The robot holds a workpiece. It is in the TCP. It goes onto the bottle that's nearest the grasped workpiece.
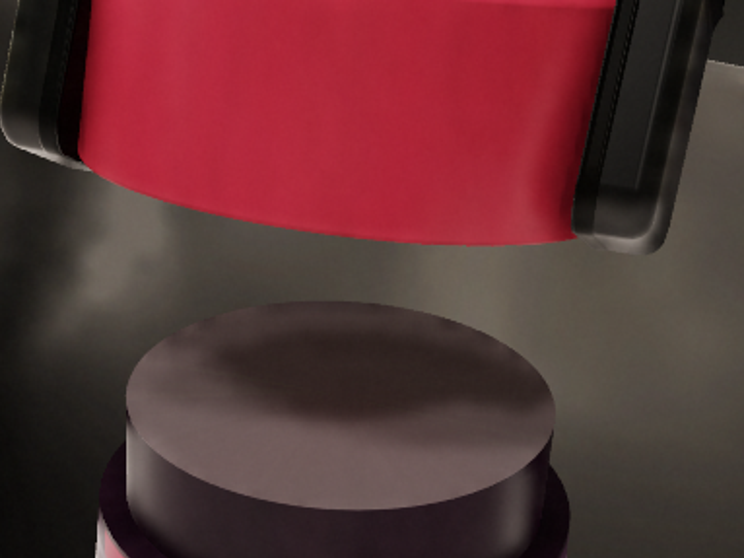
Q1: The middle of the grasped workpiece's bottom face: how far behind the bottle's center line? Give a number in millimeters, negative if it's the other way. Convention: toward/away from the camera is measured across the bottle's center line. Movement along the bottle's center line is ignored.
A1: 2.9
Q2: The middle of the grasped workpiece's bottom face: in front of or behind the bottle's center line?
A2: behind
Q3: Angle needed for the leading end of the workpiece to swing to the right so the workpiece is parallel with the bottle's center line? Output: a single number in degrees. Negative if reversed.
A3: 5
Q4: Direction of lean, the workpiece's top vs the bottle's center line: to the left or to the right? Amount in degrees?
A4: right, 5°
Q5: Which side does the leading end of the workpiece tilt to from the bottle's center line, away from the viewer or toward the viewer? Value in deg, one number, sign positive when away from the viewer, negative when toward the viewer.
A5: -12
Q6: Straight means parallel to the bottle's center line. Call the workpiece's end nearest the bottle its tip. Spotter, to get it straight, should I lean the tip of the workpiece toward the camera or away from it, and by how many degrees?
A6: Away from the camera, 12°
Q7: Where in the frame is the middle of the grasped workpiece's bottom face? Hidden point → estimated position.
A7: (339, 181)
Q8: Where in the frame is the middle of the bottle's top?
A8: (338, 395)
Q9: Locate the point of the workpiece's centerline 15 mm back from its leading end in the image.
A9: (364, 16)
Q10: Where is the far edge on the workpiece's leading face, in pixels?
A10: (338, 137)
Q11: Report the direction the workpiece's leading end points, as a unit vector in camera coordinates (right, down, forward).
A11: [-0.10, 0.92, 0.38]
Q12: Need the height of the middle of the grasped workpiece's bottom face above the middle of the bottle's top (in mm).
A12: 21.2 mm
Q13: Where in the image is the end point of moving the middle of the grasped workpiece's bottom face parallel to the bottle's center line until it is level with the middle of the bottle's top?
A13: (327, 380)
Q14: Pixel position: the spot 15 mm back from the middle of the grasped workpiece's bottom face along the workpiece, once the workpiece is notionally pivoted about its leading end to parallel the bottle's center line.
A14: (349, 22)
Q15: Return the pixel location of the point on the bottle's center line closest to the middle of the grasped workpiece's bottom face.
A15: (351, 193)
